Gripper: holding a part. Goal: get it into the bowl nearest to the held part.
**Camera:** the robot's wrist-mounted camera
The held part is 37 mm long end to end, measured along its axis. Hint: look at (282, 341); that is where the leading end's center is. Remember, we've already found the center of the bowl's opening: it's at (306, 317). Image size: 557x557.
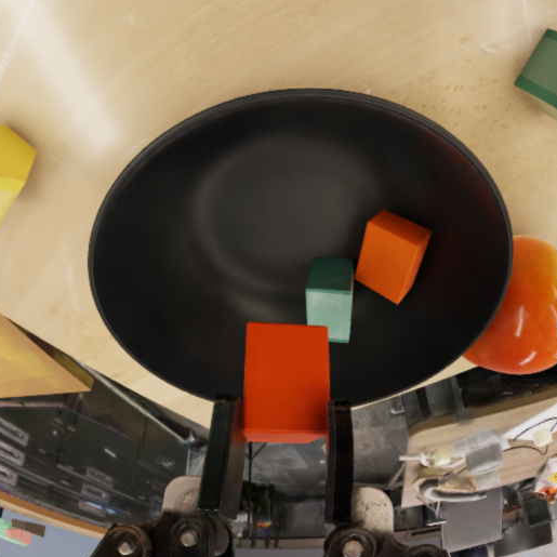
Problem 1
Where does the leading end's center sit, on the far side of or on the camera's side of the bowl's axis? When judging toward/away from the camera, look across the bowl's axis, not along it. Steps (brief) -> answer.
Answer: Leading end at (282, 341), bowl at (306, 317)
Gap along the axis ≈ 9.3 mm
Pushed straight in, it lands at (281, 323)
Its miss has a component of 4.0 px away from the camera
Scale that way ≈ 1.66 px/mm
Offset = 4.0 / 1.66 = 2.4 mm
Answer: far side
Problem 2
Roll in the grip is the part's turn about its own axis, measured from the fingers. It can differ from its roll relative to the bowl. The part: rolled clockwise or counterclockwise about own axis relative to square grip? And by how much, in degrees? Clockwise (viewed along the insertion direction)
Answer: 12° clockwise
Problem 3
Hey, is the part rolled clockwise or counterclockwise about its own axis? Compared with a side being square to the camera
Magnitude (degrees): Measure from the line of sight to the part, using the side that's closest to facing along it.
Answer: 6° clockwise
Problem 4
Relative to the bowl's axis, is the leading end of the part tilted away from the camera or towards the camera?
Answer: towards
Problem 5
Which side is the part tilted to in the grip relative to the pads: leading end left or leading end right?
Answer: left
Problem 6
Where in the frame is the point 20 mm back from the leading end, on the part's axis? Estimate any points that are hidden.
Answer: (281, 393)
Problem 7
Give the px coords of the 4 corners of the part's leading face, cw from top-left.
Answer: (247, 320), (328, 325), (309, 358), (245, 355)
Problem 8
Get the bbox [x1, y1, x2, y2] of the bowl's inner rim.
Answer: [93, 99, 506, 411]
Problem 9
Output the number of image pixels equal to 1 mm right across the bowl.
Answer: 2.6
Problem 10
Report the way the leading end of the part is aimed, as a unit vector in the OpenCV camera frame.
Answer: [0.04, -0.94, 0.35]
